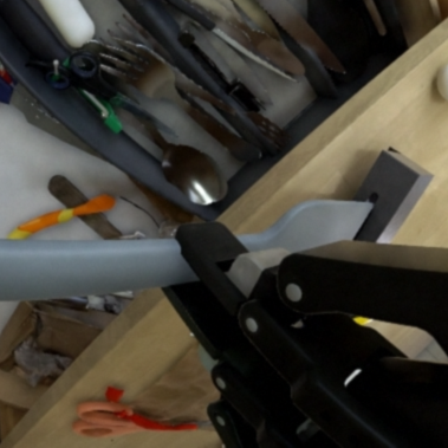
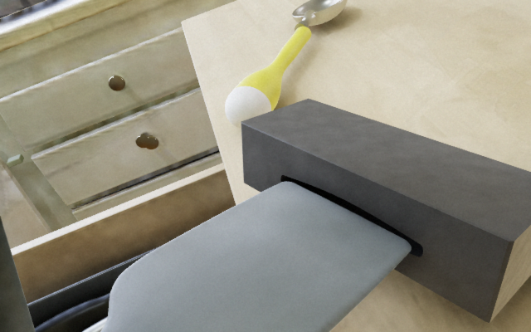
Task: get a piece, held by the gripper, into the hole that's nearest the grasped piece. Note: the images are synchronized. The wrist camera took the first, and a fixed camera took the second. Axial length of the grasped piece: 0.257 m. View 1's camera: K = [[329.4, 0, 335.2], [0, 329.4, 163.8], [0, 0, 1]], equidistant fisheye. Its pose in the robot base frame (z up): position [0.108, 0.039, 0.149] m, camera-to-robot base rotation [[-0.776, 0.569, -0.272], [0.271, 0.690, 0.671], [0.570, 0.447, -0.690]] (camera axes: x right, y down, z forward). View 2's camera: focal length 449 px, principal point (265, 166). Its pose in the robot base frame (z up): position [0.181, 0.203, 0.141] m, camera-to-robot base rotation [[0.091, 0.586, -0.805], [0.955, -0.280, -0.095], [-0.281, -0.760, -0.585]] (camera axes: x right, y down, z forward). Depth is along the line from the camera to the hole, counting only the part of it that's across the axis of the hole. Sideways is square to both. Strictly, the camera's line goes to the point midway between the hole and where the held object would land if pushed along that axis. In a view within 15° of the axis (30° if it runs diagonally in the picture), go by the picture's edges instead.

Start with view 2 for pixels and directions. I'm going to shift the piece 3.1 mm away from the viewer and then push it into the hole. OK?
No. Swing the piece's back end 4.1° toward the top of the picture and 4.0° toward the viewer, pivoting on its leading end. Then make that move, and guide it straight in.
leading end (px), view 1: (352, 238)
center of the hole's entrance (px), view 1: (351, 232)
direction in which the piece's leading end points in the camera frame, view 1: [0.56, 0.09, 0.82]
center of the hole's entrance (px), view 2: (342, 210)
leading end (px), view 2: (343, 207)
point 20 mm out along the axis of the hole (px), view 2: (301, 235)
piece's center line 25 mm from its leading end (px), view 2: (290, 246)
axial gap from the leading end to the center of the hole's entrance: 1.7 mm
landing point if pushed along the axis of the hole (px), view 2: (347, 205)
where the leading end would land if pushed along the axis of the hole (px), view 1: (353, 237)
